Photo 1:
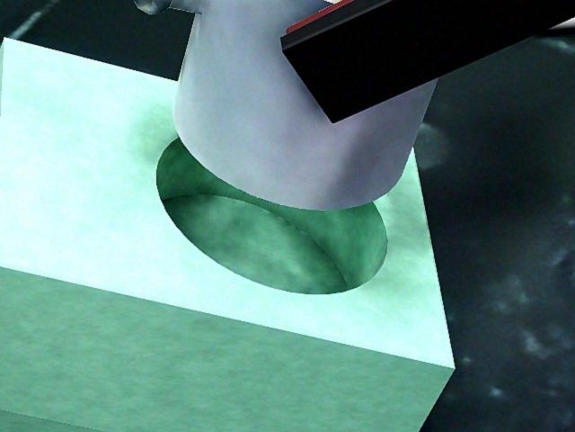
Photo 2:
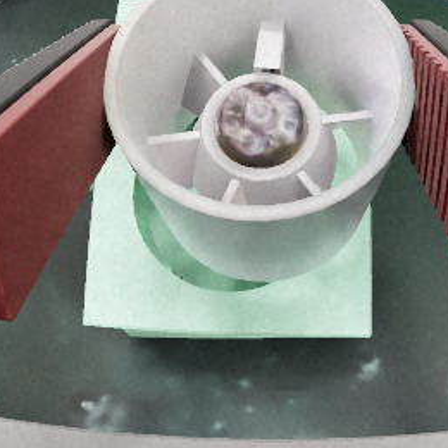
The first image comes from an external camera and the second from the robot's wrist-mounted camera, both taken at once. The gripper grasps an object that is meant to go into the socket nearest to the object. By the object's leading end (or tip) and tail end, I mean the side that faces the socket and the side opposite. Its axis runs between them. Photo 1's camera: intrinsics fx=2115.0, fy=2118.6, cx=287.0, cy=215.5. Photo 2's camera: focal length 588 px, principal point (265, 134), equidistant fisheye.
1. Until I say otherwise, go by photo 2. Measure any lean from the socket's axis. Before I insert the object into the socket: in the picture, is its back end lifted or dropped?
Lifted

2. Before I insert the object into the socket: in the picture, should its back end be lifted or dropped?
Dropped

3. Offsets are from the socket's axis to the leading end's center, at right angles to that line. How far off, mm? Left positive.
-10 mm
